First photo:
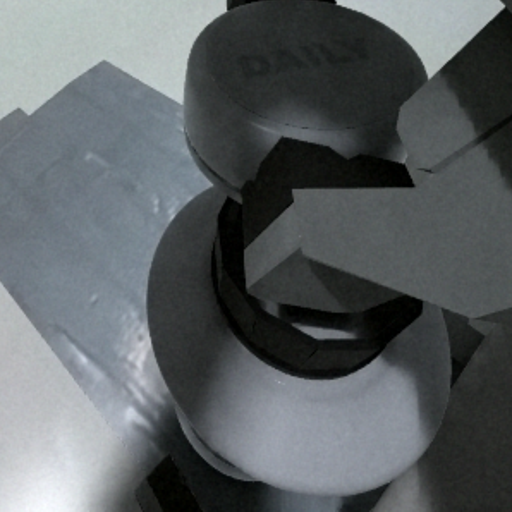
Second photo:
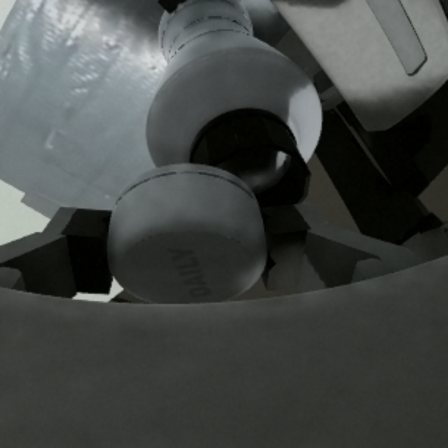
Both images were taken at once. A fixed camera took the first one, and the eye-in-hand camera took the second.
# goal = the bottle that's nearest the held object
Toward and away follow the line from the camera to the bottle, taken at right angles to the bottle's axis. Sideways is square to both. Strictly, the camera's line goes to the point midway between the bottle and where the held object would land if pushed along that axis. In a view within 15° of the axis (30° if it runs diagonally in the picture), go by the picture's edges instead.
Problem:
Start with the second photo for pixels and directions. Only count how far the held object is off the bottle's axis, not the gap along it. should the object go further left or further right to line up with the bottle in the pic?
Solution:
further right

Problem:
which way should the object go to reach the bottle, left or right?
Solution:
right

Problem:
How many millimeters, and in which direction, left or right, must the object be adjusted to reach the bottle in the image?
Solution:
20.2 mm, right
